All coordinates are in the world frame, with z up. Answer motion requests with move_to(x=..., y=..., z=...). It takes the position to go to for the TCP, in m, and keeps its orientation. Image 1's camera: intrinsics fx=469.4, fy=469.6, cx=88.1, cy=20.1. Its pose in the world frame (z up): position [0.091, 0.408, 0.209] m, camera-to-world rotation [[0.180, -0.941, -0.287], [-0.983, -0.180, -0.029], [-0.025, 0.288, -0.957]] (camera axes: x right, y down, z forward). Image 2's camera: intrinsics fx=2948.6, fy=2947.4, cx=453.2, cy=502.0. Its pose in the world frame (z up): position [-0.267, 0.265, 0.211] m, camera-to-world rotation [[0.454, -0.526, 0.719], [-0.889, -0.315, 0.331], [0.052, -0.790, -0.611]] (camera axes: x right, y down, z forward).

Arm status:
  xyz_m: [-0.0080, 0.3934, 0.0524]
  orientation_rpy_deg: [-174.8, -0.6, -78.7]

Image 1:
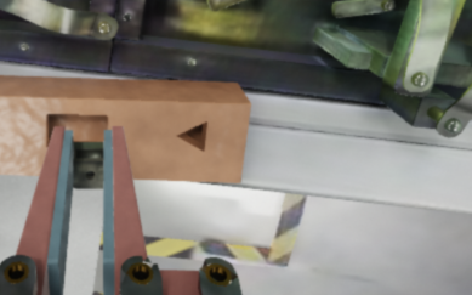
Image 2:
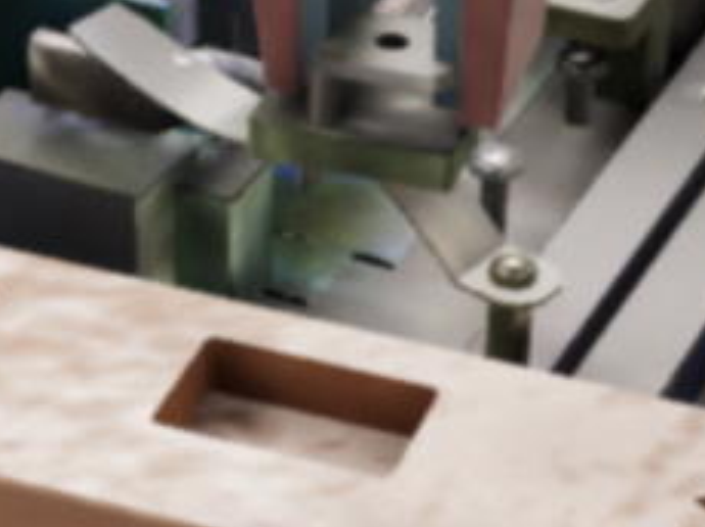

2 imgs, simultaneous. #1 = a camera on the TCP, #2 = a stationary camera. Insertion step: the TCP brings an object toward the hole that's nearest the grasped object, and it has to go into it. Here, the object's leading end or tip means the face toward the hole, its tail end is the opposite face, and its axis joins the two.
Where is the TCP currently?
[-0.0080, 0.3934, 0.0524]
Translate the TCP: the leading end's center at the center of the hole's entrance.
move_to(x=-0.0162, y=0.3966, z=0.0210)
